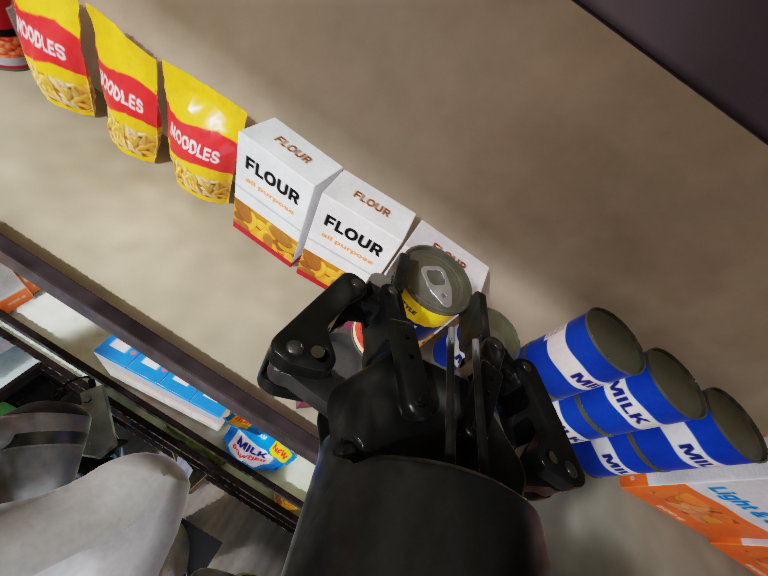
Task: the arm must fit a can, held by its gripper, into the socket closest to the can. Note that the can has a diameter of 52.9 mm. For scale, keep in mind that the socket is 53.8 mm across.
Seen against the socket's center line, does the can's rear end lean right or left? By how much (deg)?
Right, 1°
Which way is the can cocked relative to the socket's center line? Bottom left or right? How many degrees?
Left, 1°
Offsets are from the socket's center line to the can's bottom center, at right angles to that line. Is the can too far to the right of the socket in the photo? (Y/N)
Y
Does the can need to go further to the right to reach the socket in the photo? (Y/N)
N
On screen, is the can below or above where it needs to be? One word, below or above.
below
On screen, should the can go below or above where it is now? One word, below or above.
above
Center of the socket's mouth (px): [341, 356]
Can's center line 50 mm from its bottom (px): [407, 308]
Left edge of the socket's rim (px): [315, 352]
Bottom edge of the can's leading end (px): [380, 365]
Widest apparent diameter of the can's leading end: 62 px
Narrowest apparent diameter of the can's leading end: 51 px
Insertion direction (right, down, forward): [-0.40, 0.53, 0.75]
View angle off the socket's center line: 27°
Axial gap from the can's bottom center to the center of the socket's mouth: 69.1 mm
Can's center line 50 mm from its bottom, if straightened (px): [406, 308]
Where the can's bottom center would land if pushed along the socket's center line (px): [354, 364]
